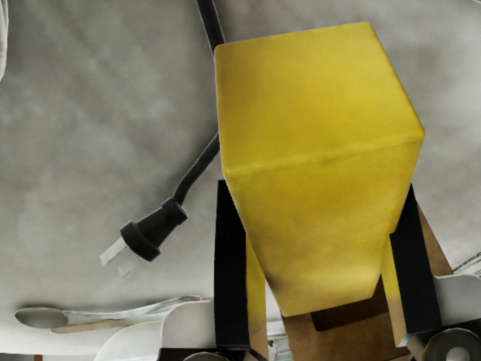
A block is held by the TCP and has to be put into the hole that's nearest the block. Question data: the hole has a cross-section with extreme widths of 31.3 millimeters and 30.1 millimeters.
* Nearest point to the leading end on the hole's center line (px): [350, 269]
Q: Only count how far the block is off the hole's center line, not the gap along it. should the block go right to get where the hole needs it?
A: yes
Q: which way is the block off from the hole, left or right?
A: left
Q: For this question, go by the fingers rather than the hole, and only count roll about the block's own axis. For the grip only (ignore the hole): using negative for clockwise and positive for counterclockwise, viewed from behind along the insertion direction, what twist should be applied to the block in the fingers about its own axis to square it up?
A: -8°
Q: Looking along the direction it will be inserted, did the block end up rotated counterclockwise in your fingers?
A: Yes
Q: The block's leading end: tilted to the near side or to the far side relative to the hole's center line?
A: Far side
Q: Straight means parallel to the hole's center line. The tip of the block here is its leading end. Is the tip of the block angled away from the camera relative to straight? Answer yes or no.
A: yes
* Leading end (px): [318, 269]
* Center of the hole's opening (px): [350, 279]
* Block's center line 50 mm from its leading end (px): [314, 192]
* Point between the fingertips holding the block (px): [315, 192]
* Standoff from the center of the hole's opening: 8 mm
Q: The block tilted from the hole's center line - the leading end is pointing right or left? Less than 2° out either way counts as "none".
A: none
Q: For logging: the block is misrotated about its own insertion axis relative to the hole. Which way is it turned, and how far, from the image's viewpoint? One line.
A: clockwise 2 degrees
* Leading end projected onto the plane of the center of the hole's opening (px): [319, 279]
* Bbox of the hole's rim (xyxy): [293, 231, 410, 332]
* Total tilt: 7°
